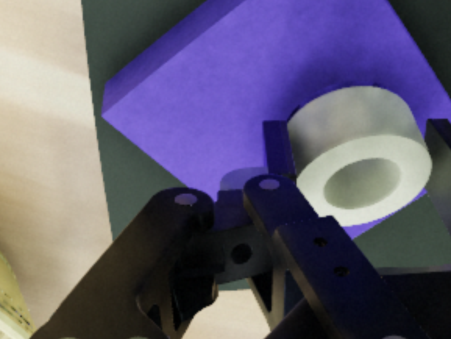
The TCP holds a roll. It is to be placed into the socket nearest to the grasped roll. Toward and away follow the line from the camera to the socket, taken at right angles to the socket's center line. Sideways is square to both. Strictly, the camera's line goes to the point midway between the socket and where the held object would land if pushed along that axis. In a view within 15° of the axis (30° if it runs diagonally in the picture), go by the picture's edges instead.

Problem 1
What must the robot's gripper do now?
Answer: Tilt the roll's back end 4° right and 9° toward the camera, pivoting on its leading end. Shift the roll 8.3 mm away from the camera. Then slide it straight in.
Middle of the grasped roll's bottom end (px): (346, 135)
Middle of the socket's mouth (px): (346, 138)
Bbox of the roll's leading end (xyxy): [279, 84, 411, 179]
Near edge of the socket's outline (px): (323, 87)
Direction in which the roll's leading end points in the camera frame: [-0.14, -0.74, 0.65]
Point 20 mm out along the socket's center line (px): (363, 178)

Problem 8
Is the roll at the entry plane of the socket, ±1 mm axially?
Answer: No
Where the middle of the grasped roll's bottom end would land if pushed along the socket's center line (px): (340, 121)
